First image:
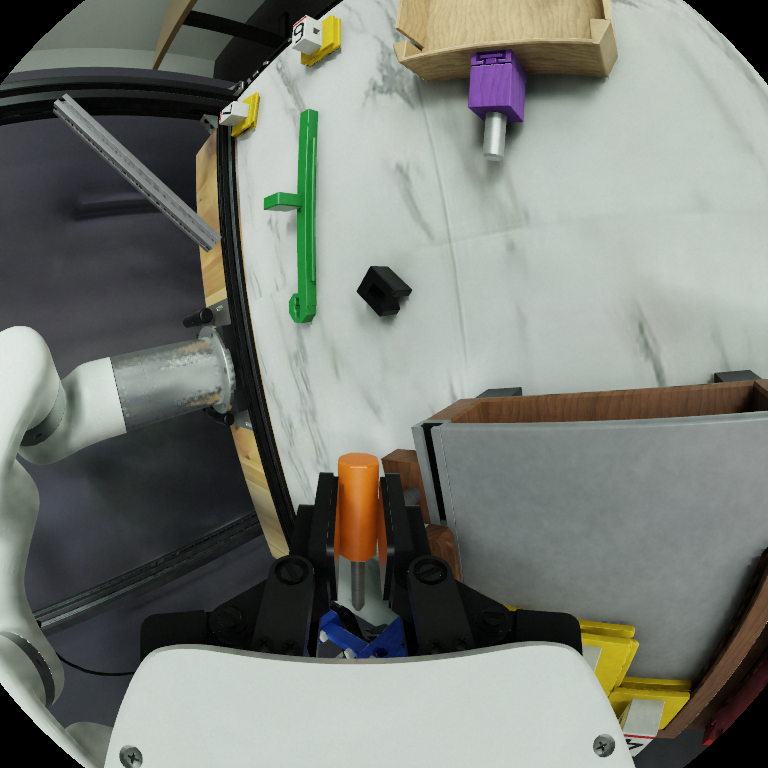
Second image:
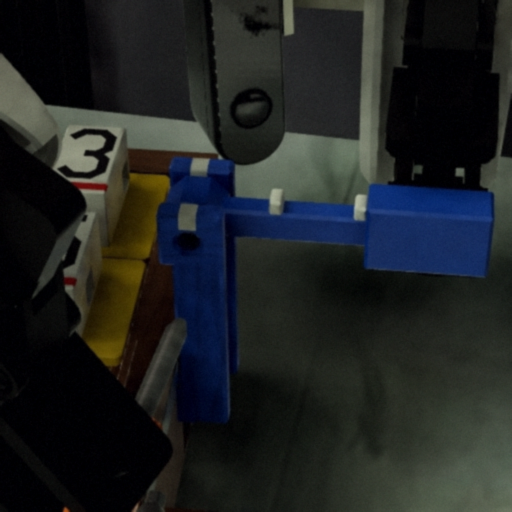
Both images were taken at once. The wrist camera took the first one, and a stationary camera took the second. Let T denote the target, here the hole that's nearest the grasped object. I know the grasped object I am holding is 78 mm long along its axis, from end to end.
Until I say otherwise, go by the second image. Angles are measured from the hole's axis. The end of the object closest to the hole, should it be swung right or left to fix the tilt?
It should be swung left.
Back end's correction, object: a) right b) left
a
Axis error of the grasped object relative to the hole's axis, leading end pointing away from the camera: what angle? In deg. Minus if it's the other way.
-11
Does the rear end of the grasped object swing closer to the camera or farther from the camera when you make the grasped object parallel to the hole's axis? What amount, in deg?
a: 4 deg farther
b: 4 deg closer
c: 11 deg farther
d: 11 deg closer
d
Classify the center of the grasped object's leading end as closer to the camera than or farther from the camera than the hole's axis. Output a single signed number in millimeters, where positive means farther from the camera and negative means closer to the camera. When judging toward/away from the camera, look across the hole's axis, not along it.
-2.1
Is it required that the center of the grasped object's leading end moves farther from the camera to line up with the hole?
Yes
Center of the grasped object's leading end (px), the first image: (358, 609)
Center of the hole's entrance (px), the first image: (381, 651)
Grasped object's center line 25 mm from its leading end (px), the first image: (357, 570)
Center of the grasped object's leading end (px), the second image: (181, 320)
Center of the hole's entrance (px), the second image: (188, 243)
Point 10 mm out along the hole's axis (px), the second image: (182, 265)
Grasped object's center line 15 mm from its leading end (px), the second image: (162, 363)
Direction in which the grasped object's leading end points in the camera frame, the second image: [0.29, -0.72, 0.63]
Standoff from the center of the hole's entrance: 34.7 mm
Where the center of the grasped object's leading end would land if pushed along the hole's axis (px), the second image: (200, 241)
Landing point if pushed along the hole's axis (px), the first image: (374, 650)
